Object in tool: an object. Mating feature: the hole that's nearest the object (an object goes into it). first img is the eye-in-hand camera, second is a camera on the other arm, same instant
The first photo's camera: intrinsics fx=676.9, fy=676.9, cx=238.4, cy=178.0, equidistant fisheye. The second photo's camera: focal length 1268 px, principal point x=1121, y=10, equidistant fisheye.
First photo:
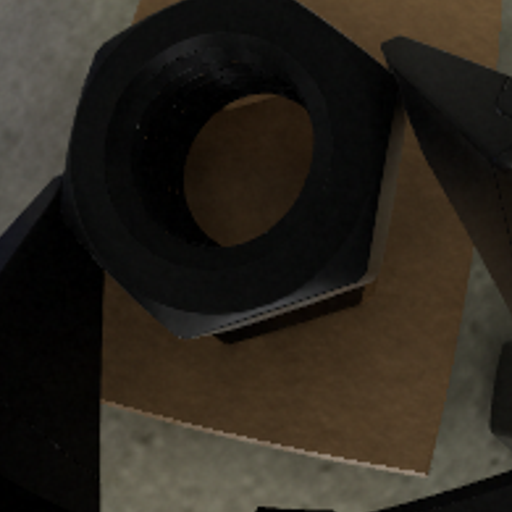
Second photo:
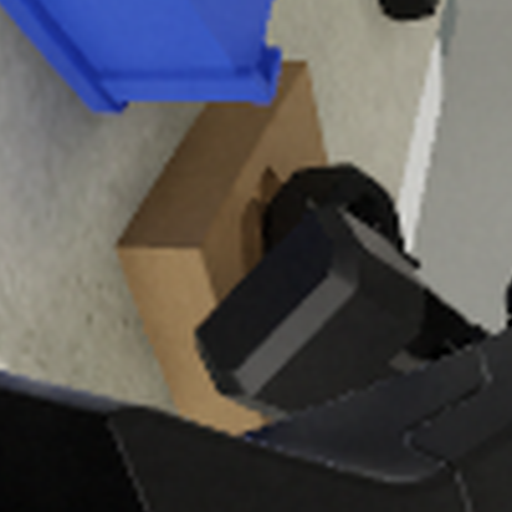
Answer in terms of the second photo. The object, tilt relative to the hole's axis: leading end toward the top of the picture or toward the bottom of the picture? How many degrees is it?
Down, 5°

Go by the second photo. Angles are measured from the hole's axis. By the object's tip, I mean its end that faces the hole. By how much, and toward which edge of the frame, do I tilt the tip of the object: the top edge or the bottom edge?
5° toward the top edge

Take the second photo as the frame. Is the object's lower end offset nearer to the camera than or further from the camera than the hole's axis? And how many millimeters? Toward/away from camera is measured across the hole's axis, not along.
Further, 1 mm

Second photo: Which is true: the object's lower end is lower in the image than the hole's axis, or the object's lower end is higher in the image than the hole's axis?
Higher

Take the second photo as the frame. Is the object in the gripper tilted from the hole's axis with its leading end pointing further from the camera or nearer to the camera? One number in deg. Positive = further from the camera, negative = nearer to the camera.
16

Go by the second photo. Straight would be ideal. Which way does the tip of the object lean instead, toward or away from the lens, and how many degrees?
Away from the lens, 16°
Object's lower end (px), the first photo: x=260, y=175
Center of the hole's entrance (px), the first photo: x=260, y=197
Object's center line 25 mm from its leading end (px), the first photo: x=220, y=152
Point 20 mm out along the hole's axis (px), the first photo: x=262, y=172
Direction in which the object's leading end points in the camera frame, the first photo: [0.29, 0.15, 0.95]
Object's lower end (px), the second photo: x=305, y=251
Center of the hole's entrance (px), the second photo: x=272, y=253
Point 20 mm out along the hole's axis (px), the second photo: x=320, y=255
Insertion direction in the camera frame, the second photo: [-0.96, 0.00, -0.27]
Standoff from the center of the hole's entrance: 13 mm
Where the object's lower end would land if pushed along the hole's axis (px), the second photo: x=273, y=250
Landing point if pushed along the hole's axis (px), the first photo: x=259, y=192
